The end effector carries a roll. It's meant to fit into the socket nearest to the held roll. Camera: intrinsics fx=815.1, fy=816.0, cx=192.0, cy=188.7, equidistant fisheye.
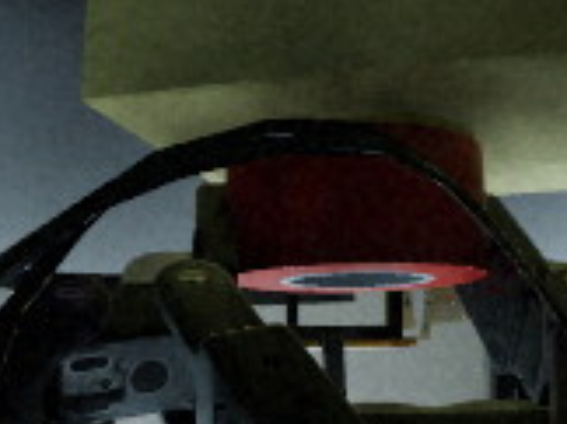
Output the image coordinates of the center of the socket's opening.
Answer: [348, 149]
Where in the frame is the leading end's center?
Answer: [354, 158]
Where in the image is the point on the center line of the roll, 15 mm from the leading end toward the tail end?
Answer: [356, 232]
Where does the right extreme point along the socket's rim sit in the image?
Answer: [475, 144]
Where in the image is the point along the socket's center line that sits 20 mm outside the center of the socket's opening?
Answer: [351, 246]
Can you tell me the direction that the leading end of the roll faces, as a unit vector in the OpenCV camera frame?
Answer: [0.01, -0.98, 0.21]
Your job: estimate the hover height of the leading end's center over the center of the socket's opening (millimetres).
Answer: 3 mm
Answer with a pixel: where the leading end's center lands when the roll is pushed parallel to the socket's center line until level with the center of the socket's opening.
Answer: [353, 145]
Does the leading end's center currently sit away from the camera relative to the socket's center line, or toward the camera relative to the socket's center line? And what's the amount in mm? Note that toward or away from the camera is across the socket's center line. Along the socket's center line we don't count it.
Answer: Hard to tell from this view: somewhere between 7 mm toward and 6 mm away. I'd look again from closer, or from another side.
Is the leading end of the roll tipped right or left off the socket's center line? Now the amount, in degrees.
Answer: 0 deg
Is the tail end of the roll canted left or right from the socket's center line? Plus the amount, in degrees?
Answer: 0 deg
